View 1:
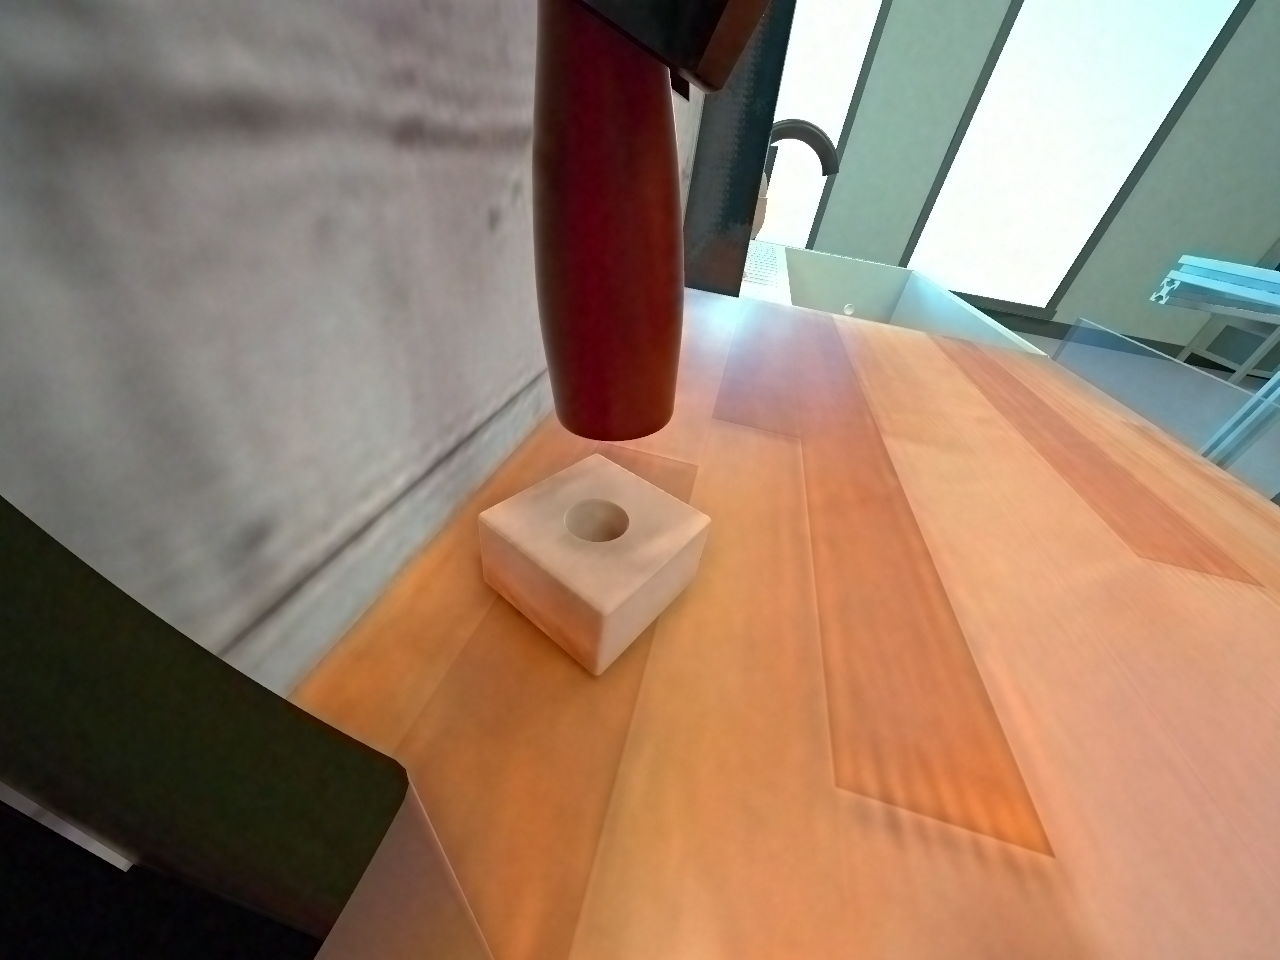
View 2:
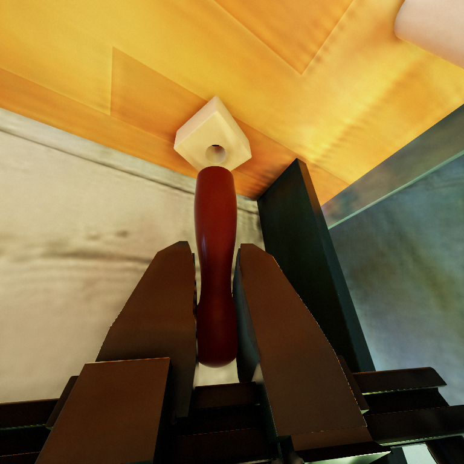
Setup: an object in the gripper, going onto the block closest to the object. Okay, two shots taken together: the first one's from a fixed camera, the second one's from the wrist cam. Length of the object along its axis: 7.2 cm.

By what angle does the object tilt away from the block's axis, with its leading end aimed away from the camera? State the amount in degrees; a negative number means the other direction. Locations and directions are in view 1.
1.2
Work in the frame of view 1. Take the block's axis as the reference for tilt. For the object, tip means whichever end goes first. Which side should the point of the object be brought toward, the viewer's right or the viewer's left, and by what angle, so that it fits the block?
The viewer's left, 7.6°
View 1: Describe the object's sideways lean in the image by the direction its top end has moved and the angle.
Left, 7.6°
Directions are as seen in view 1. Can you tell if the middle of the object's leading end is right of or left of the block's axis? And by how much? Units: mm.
0.6 mm right
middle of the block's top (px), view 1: [600, 515]
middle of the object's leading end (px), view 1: [615, 412]
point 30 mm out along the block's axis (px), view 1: [618, 349]
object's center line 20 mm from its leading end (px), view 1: [609, 266]
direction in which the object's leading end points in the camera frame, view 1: [0.00, 0.80, 0.60]
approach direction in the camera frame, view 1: [-0.13, 0.80, 0.58]
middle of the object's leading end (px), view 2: [215, 179]
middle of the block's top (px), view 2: [214, 153]
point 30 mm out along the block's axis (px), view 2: [214, 194]
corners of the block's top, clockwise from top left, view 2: [172, 148], [217, 109], [252, 157], [211, 183]
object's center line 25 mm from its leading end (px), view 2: [215, 227]
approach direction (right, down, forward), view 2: [-0.06, -0.83, 0.55]
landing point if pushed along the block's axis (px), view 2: [214, 152]
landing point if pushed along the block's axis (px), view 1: [603, 517]
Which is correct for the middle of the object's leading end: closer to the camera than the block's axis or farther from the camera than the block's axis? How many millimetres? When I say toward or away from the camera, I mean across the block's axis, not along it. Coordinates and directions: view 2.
0.5 mm closer
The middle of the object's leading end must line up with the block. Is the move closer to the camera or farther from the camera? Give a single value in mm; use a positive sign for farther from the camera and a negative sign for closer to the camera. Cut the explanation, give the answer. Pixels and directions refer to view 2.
0.5
